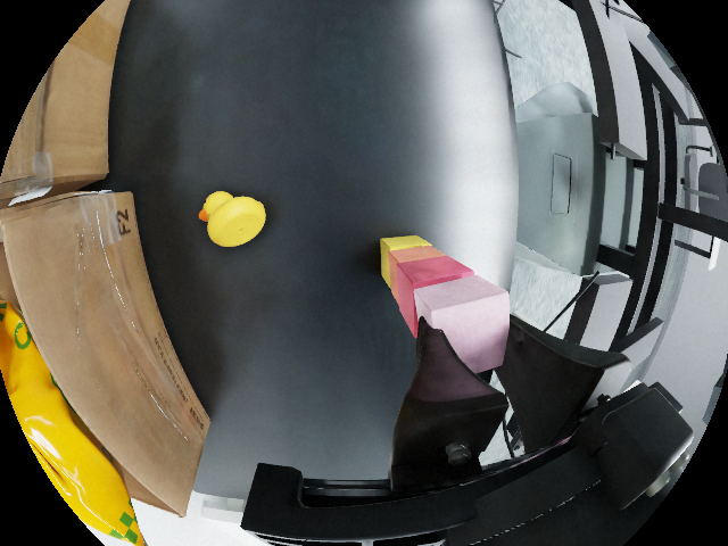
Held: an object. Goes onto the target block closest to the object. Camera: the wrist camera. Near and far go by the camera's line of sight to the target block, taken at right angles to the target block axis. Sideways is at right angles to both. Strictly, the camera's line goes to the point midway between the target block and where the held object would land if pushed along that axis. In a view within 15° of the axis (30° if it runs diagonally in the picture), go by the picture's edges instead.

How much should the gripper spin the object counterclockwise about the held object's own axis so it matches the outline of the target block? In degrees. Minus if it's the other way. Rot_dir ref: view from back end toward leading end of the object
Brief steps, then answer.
Across its leading end, its midline runs from (417, 320) to (479, 305)
Matched to the target block, that would run from (417, 317) to (479, 307)
So it's rolled about 5° counterclockwise
So: -5
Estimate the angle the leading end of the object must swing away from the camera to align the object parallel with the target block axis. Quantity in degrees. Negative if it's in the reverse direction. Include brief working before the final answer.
If it were straight, the object would be seen about 39° from end-on
It's seen about 28° from end-on
Its back end leans 39 - 28 = 11° towards the camera, so its leading end points away from the camera
So: -11
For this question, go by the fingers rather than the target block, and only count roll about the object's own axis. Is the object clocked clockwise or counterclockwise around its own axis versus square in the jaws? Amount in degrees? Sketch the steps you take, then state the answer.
Across its leading end, its midline runs from (417, 320) to (479, 305)
Square in the fingers, that would run from (417, 314) to (479, 311)
So it's rolled about 11° counterclockwise
So: 11° counterclockwise
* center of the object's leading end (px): (449, 312)
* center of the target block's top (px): (445, 305)
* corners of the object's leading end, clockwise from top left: (412, 288), (477, 274), (481, 333), (422, 349)
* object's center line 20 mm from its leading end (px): (463, 327)
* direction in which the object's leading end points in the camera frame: [-0.01, -0.19, 0.98]
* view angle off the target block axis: 37°
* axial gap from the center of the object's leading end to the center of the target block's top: 7.9 mm
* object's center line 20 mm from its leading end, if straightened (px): (467, 332)
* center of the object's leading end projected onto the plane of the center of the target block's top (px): (443, 306)
